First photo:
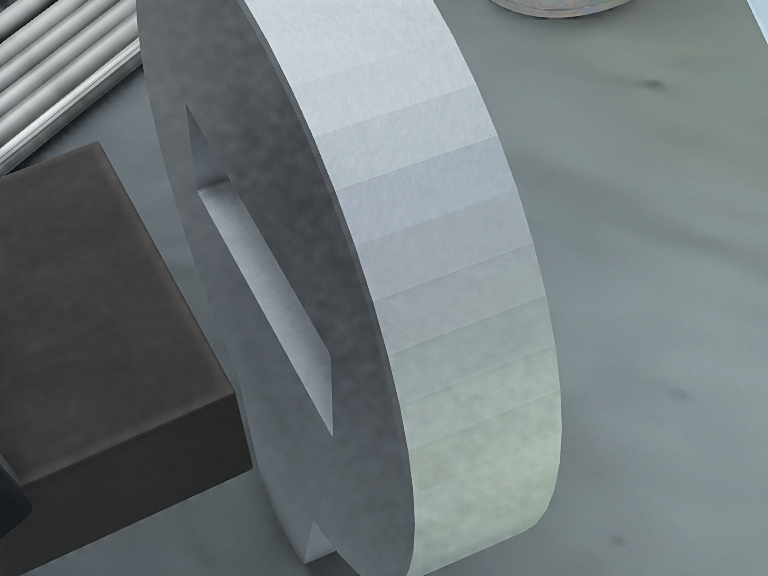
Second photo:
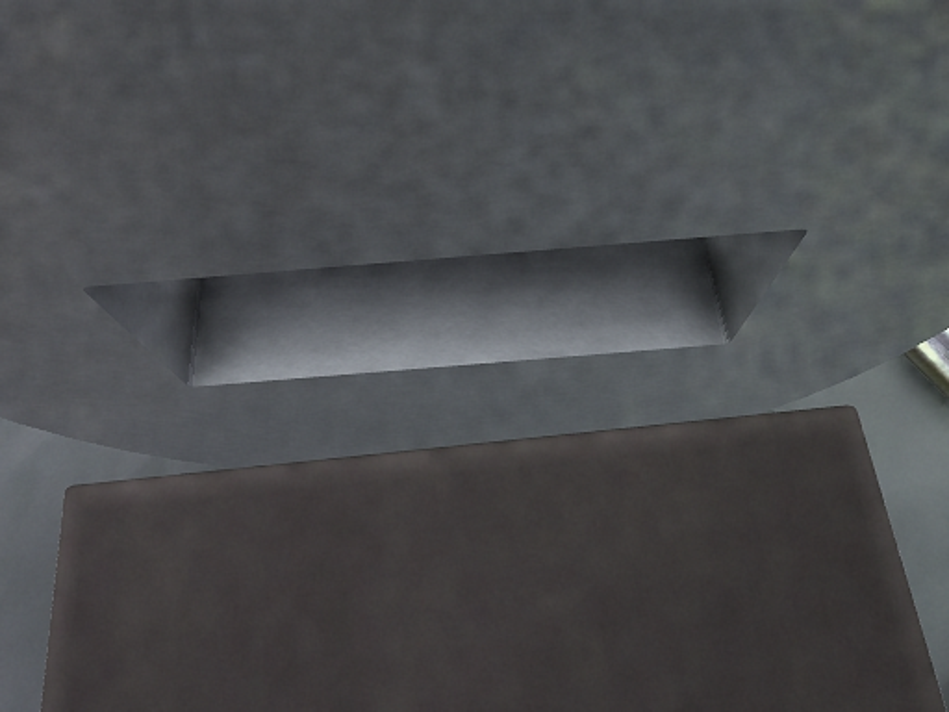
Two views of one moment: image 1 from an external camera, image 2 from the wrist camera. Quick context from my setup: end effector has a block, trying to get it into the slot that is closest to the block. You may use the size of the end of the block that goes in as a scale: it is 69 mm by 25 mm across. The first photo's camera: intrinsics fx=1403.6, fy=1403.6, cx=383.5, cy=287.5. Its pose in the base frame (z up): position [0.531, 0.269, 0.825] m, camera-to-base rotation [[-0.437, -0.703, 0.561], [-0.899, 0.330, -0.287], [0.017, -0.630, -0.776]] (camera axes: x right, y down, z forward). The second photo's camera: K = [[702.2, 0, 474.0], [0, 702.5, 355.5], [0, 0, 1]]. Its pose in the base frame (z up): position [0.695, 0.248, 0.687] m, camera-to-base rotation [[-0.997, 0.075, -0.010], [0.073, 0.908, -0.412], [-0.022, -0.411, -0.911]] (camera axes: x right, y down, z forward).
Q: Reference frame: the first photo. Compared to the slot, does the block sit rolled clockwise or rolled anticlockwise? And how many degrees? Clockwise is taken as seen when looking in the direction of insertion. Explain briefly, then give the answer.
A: Across its leading end, its midline runs from (111, 181) to (246, 432)
Matched to the slot, that would run from (110, 180) to (246, 434)
So it's rolled about 1° anticlockwise
Final answer: 1° anticlockwise

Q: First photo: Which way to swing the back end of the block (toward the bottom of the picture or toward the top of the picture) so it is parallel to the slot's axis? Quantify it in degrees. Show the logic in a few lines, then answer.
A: Leading end at (173, 297)
30 mm back along its center line: (22, 360)
If it were straight, that would be at (19, 352)
The difference has a component of 9.5 px toward the bottom of the picture
At about 5.46 px/mm, that's 9.5 / 5.46 = 1.7 mm
Its back end leans asin(1.7 / 30) = 3° that way, so its leading end points toward the top of the picture
Final answer: 3° up

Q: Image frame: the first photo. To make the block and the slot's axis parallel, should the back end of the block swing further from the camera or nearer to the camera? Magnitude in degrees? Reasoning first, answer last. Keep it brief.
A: If it were straight, the block would be seen about 81° from end-on
It's seen about 84° from end-on
Its back end leans 84 - 81 = 3° further from the camera, so its leading end points nearer to the camera
Final answer: 3° nearer

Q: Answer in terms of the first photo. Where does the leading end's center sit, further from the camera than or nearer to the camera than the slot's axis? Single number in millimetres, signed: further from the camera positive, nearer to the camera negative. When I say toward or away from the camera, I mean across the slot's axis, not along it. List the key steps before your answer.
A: The first photo: leading end at (173, 297), slot at (256, 264)
The second photo: leading end at (466, 471), slot at (453, 319)
Let g be the gap along the axis, d the offset away from the first photo's camera, and s the offset downward in the first photo
s ≈ 0.7 mm
In the first photo it looks 16.9 mm out along the axis: 0.98 g + 0.21 d = 16.9
In the second photo it looks 0.3 mm across the axis (right is positive): -0.61 d + 0.79 s = 0.3
Solving: g = 17.2 mm, d = 0.4 mm
Final answer: 0.4

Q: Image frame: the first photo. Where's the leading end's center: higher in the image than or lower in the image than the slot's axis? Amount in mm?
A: 0.7 mm lower

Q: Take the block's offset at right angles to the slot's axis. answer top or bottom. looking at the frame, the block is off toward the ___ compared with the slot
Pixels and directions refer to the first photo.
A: bottom
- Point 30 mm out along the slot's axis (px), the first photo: (107, 316)
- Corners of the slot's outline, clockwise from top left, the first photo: (185, 102), (330, 355), (333, 438), (197, 191)
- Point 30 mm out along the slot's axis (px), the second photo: (472, 602)
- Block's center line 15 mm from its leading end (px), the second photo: (480, 627)
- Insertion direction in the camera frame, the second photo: [-0.07, -0.91, 0.41]
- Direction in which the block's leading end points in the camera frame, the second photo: [-0.09, -0.93, 0.35]
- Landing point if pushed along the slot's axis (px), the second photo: (455, 322)
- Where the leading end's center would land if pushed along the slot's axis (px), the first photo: (257, 268)

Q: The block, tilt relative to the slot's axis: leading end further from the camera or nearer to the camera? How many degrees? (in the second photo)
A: 4° nearer

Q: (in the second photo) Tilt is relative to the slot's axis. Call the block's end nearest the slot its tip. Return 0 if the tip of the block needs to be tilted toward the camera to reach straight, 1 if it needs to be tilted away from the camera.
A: 1
